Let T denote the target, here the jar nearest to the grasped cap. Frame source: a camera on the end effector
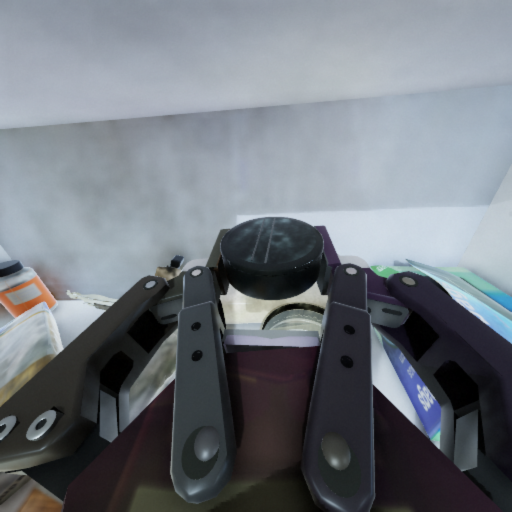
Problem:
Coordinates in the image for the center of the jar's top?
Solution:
(305, 333)

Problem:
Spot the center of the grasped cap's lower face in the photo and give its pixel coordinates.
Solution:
(271, 265)

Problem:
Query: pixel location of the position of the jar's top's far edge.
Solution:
(302, 301)

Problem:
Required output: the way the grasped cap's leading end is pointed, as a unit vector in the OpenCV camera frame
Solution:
[0.08, 0.81, 0.59]

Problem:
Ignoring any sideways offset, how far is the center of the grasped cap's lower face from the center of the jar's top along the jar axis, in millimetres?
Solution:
25 mm

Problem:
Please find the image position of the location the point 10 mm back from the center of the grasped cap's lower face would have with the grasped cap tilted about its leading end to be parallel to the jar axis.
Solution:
(271, 250)

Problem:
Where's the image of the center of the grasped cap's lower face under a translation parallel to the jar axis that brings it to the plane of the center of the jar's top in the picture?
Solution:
(272, 297)

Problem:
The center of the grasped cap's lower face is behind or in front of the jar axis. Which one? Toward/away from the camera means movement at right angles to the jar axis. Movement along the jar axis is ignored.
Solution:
Behind

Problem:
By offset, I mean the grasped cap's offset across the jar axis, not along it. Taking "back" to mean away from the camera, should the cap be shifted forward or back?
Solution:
forward

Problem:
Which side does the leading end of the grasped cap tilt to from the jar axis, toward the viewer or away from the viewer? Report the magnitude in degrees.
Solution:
8° away
